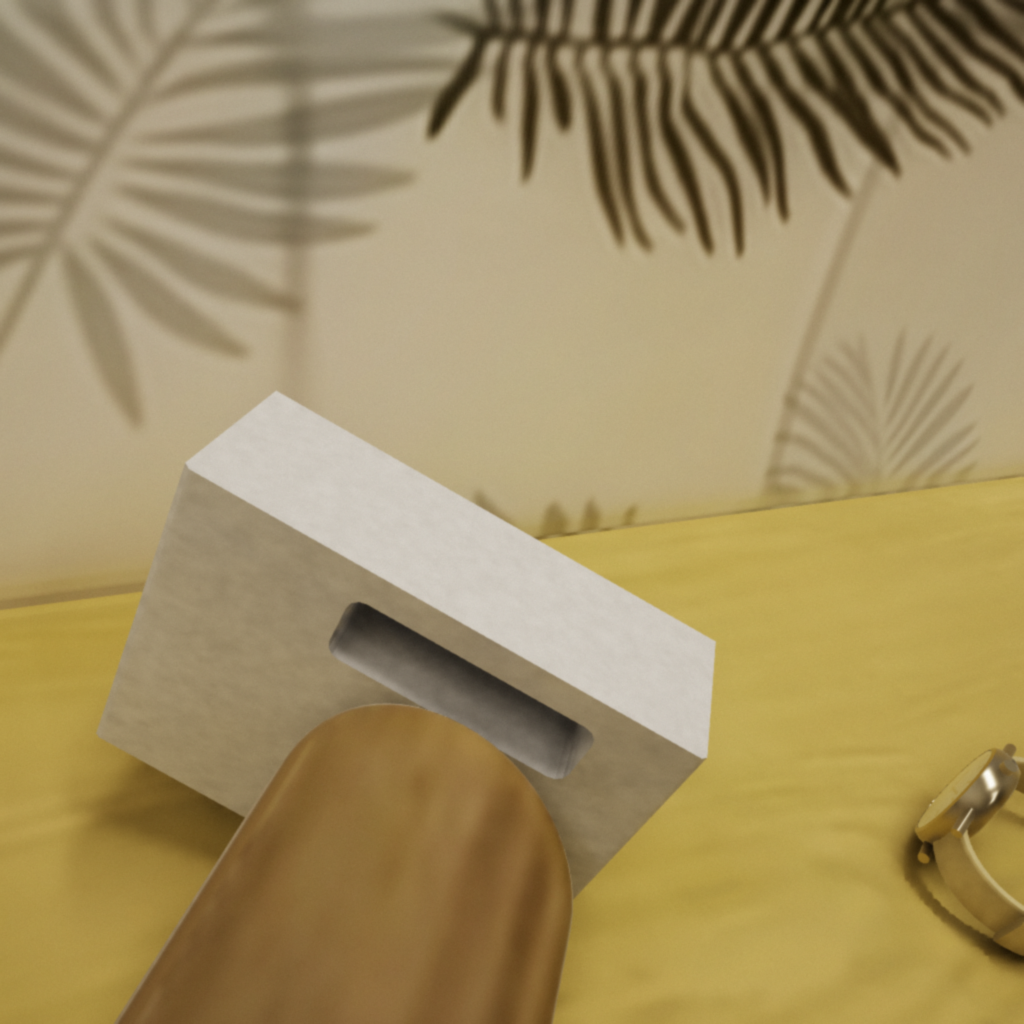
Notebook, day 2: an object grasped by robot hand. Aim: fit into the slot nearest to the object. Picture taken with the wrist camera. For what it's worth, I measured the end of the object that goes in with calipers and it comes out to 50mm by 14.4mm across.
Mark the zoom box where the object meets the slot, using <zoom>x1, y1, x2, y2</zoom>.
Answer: <zoom>200, 404, 820, 1024</zoom>
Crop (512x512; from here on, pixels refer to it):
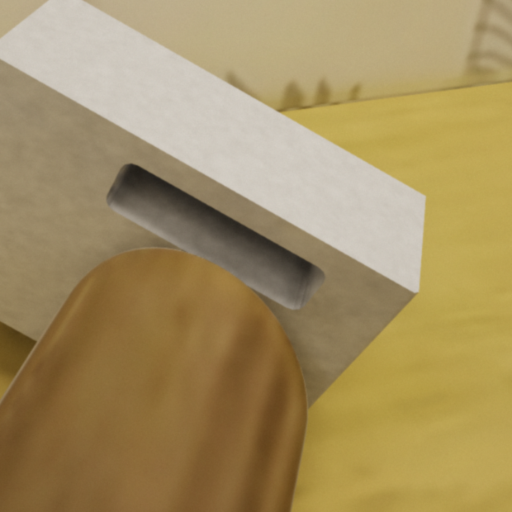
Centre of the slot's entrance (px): [214, 238]
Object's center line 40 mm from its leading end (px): [149, 451]
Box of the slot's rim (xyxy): [102, 158, 330, 314]
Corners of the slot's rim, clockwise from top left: [125, 158], [330, 274], [297, 314], [102, 204]
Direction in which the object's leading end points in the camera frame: [0.22, -0.45, 0.86]
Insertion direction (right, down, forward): [0.23, -0.47, 0.85]
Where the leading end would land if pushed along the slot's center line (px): [228, 253]
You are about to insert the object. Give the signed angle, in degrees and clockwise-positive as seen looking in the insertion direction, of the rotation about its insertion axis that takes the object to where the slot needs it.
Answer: -5.6°
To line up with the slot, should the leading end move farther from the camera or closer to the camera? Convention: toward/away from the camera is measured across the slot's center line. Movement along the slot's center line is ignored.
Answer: Closer
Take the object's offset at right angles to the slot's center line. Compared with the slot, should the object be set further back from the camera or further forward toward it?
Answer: Further forward
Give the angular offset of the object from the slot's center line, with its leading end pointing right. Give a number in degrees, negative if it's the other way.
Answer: -0.2
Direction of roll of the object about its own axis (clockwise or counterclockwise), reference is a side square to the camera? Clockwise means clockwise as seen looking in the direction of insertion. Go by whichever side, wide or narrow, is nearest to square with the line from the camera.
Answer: Clockwise
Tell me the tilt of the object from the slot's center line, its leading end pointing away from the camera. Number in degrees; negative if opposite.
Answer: +1.6
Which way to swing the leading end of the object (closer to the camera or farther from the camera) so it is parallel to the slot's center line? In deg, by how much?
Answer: Closer, 1.6°
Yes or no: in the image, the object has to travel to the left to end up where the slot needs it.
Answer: Yes
